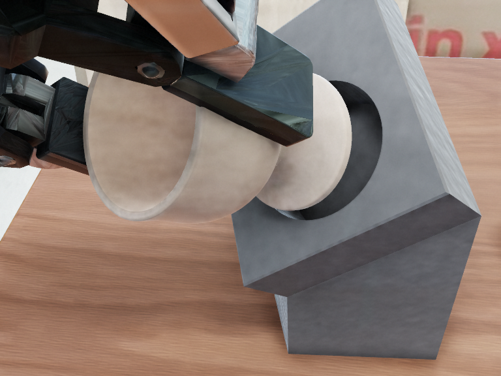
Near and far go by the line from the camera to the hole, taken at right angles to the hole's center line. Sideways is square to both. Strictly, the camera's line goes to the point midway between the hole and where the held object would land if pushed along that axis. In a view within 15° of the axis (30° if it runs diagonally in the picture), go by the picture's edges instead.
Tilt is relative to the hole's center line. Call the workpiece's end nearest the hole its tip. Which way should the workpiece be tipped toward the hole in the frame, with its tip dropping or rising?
dropping
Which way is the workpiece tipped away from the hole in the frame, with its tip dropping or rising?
rising
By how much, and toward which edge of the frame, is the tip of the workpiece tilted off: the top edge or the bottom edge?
14° toward the top edge
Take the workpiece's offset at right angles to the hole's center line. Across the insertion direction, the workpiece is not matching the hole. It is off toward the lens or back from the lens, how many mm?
Back from the lens, 2.3 mm.
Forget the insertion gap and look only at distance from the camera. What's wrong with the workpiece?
Too far from the camera.
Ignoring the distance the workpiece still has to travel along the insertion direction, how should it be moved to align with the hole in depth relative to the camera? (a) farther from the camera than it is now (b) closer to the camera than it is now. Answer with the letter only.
b
